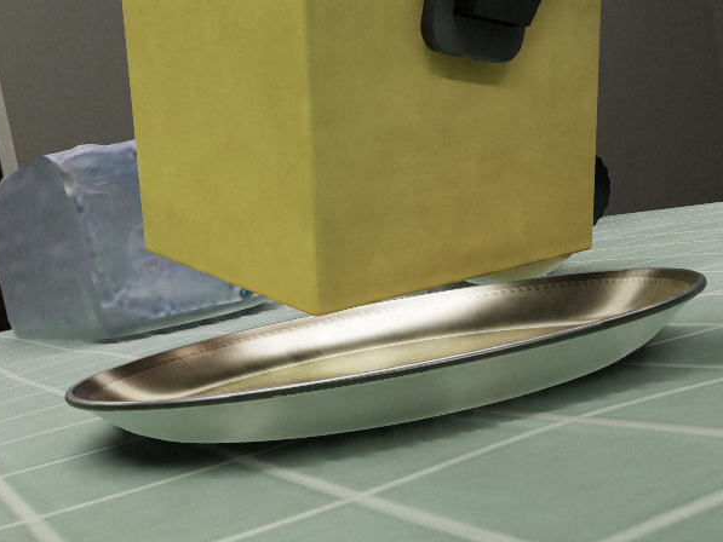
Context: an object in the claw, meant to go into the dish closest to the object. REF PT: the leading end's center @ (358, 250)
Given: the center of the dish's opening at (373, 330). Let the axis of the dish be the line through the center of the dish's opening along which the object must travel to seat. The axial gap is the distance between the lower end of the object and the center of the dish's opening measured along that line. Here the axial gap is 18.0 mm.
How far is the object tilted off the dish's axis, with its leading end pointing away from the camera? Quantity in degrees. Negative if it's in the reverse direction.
+12

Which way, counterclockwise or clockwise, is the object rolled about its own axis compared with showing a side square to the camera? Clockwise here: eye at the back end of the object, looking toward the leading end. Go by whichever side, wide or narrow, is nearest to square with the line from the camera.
Counterclockwise

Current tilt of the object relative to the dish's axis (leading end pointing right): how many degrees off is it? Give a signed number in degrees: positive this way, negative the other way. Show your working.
Leading end at (358, 250)
50 mm back along its center line: (350, 16)
If it were straight, that would be at (316, 24)
The difference has a component of 34.1 px right
At about 4.74 px/mm, that's 34.1 / 4.74 = 7.2 mm
Its back end leans asin(7.2 / 50) = 8° that way, so its leading end points left
So: -8

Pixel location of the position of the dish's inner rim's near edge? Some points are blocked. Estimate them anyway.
(381, 375)

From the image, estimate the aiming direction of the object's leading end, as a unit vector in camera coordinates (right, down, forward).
[0.06, 0.94, 0.32]

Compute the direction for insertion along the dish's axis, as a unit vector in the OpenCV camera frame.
[0.19, 0.98, 0.11]

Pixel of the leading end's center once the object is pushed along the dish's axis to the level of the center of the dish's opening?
(372, 329)
